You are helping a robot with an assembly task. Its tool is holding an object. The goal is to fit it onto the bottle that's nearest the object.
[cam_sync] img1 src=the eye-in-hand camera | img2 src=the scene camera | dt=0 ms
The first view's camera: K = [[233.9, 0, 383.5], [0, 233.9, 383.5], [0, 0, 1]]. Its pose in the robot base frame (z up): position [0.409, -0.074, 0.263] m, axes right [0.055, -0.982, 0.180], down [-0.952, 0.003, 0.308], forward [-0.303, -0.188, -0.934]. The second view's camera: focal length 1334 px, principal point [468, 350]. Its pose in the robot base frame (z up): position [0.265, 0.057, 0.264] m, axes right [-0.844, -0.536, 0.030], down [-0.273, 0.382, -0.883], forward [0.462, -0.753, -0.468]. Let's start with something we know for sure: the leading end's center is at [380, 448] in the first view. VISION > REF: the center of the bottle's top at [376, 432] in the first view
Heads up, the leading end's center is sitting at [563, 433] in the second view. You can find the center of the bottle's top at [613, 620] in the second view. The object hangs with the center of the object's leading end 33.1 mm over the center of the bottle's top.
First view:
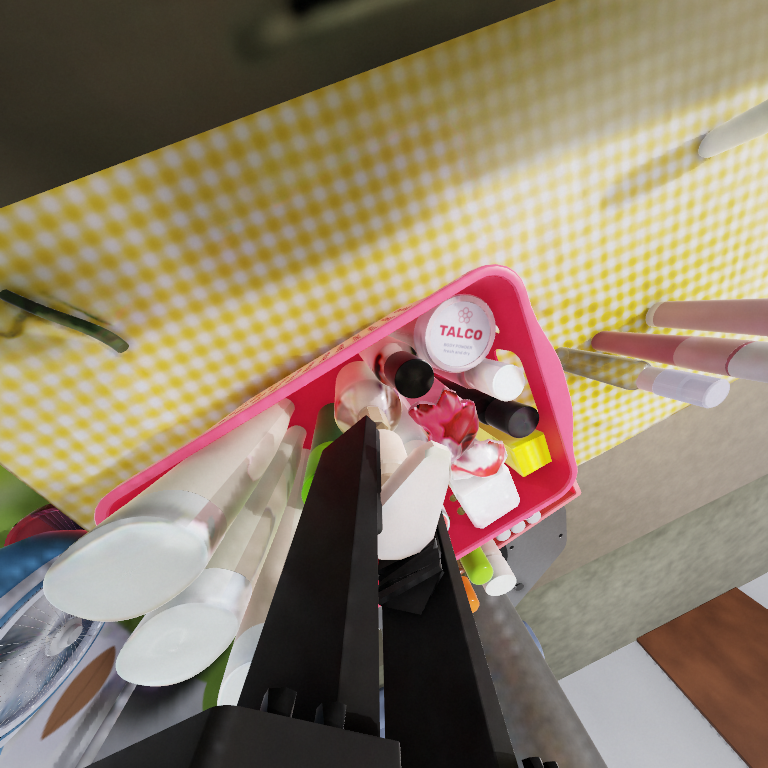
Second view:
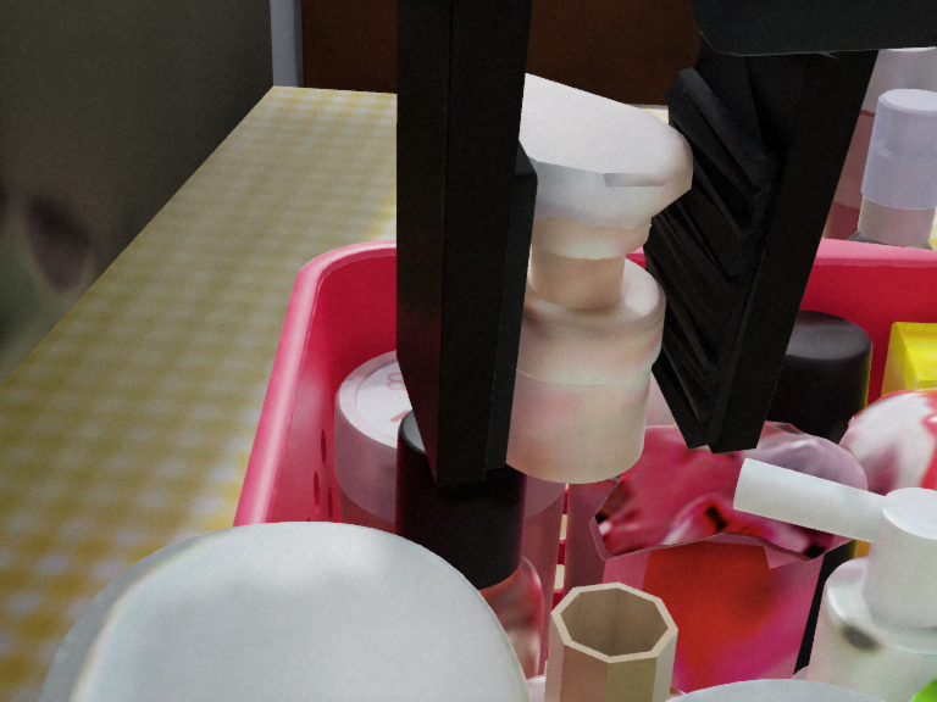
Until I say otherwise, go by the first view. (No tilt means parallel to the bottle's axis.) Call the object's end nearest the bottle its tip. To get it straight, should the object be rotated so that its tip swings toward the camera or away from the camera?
Away from the camera
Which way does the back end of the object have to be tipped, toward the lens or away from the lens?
Toward the lens
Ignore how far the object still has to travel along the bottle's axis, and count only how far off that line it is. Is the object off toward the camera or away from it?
toward
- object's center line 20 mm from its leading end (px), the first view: [385, 478]
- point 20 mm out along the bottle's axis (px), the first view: [381, 449]
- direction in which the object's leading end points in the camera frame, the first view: [-0.12, -0.38, 0.92]
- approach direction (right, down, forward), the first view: [-0.18, -0.31, 0.93]
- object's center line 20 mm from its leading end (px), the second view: [578, 318]
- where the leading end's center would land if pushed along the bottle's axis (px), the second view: [550, 610]
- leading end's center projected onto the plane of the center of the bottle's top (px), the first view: [371, 419]
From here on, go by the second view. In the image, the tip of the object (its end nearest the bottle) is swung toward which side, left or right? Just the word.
left
